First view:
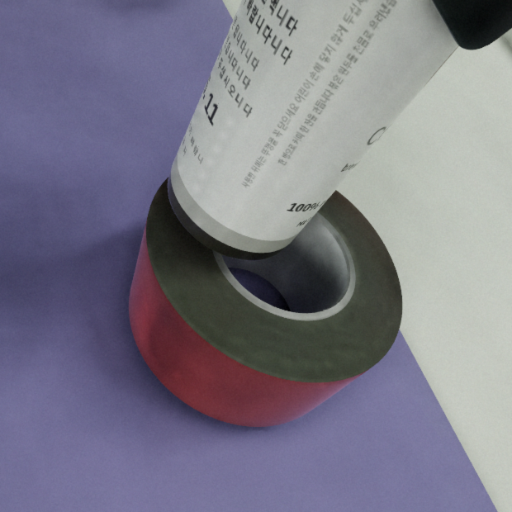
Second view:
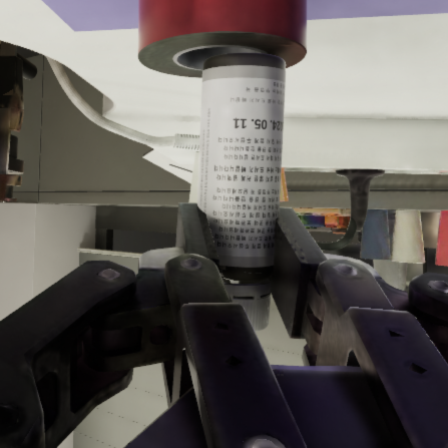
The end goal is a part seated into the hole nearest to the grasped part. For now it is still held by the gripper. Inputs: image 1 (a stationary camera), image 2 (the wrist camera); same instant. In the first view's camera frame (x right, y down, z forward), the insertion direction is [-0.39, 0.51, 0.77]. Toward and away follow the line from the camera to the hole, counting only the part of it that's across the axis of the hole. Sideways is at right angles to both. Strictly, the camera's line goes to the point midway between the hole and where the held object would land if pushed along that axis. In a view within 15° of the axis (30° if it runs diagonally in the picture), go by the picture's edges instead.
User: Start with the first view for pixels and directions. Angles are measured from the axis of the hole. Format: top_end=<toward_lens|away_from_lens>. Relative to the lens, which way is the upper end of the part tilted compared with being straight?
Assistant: top_end=away_from_lens
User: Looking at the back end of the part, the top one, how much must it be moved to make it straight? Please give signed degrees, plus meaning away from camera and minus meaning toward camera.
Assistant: -2°
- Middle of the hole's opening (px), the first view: [287, 250]
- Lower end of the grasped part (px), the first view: [230, 209]
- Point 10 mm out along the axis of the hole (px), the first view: [312, 215]
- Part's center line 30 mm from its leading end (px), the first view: [325, 57]
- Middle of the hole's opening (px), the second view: [220, 59]
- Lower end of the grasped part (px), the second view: [244, 59]
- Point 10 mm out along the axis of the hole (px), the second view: [219, 91]
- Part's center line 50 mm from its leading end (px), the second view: [236, 229]
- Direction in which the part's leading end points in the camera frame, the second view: [0.03, -1.00, -0.05]
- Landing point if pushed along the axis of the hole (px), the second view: [244, 49]
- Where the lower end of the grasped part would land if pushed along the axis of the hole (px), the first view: [225, 220]
